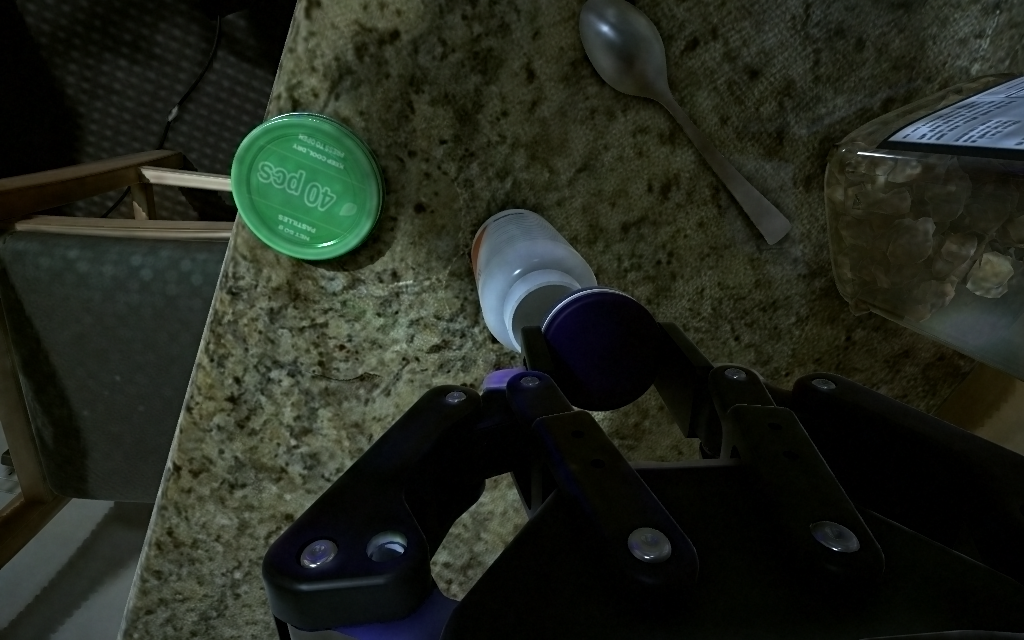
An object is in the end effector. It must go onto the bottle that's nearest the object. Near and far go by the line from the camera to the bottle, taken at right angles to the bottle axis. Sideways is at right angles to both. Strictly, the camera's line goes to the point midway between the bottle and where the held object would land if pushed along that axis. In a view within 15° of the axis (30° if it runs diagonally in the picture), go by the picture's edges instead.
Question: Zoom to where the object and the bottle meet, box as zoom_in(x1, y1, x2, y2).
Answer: zoom_in(440, 230, 660, 450)
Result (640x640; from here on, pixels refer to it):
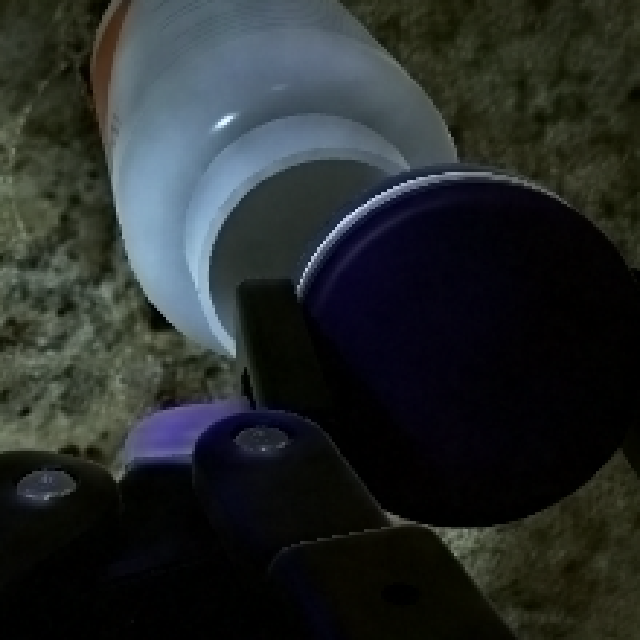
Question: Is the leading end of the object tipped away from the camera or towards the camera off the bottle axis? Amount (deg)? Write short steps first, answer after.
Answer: Leading end at (449, 328)
10 mm back along its center line: (466, 353)
If it were straight, that would be at (474, 366)
The difference has a component of 14.7 px towards the camera
At about 7.61 px/mm, that's 14.7 / 7.61 = 1.9 mm
Its back end leans asin(1.9 / 10) = 11° that way, so its leading end points away from the camera
Answer: Away, 11 degrees
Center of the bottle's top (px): (325, 270)
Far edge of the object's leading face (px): (527, 463)
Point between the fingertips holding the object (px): (451, 347)
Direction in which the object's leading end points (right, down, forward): [-0.03, -0.23, 0.97]
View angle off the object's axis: 20 degrees
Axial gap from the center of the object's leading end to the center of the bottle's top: 21.1 mm
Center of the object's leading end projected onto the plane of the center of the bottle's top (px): (403, 259)
